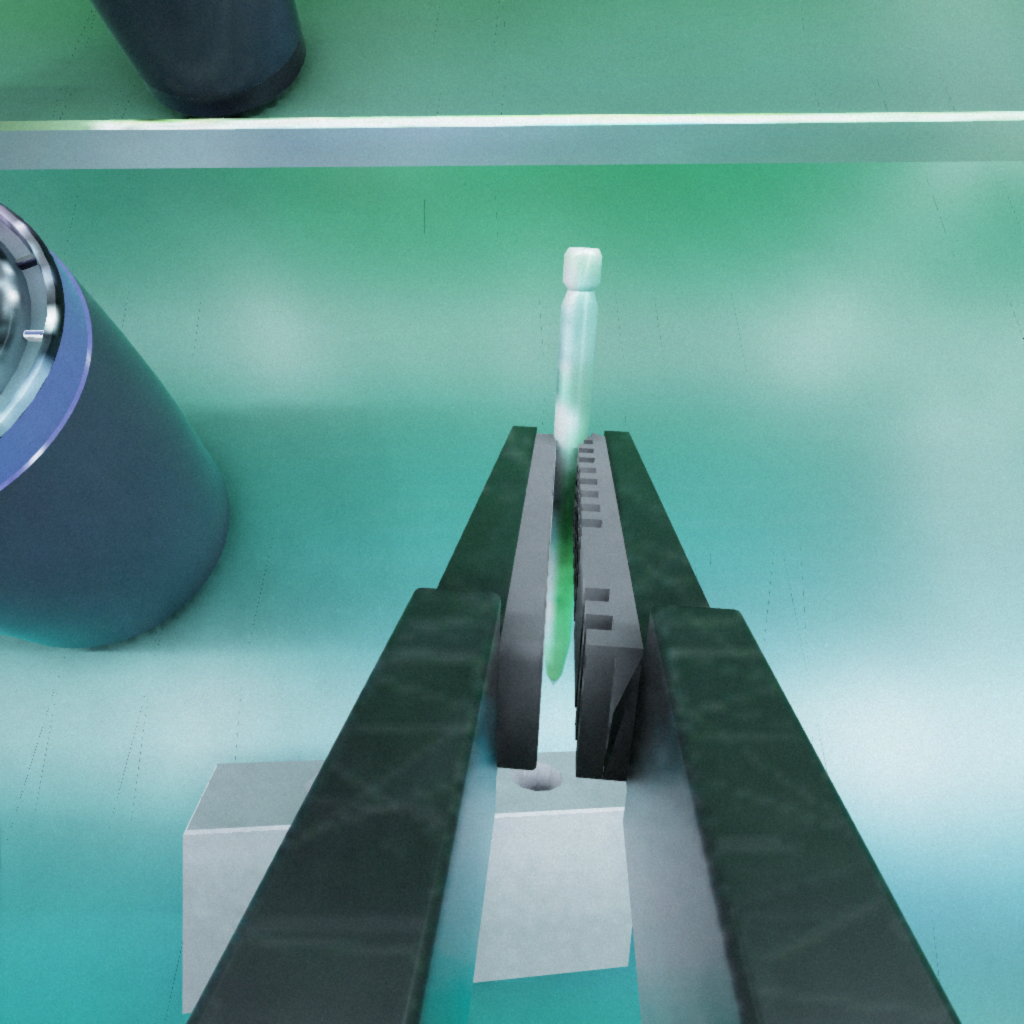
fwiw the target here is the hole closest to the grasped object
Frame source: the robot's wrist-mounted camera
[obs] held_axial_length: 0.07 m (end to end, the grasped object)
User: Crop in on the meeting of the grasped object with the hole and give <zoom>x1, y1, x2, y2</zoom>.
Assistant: <zoom>350, 510, 750, 910</zoom>
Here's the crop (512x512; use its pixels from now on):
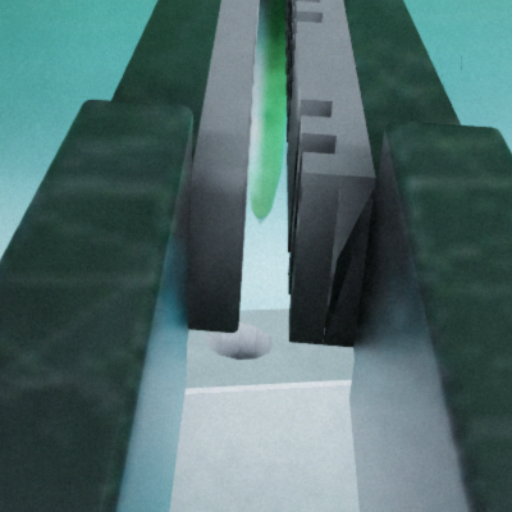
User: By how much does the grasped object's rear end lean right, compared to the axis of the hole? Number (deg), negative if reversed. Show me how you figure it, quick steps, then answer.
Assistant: Leading end at (260, 225)
30 mm back along its center line: (273, 26)
If it were straight, that would be at (277, 4)
The difference has a component of 2.8 px left
At about 8.07 px/mm, that's 2.8 / 8.07 = 0.3 mm
Its rear end leans asin(0.3 / 30) = 1° that way, so its leading end points right
Final answer: -1
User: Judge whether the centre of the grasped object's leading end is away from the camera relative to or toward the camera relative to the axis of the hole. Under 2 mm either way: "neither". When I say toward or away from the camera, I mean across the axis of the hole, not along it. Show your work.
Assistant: Leading end at (260, 225), hole at (238, 340)
Gap along the axis ≈ 16.9 mm
Pushed straight in, it lands at (250, 342)
Its miss has a component of 0.9 px toward the camera
Scale that way ≈ 3.87 px/mm
Offset = 0.9 / 3.87 = 0.2 mm
Final answer: neither
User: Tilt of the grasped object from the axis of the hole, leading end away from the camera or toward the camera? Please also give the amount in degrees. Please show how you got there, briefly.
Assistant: If it were straight, the grasped object would be seen about 68° from end-on
It's seen about 50° from end-on
Its rear end leans 68 - 50 = 18° toward the camera, so its leading end points away from the camera
Final answer: away, 18°
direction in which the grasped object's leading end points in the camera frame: [-0.03, 0.90, 0.43]
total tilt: 18°
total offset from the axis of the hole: 1.6 mm
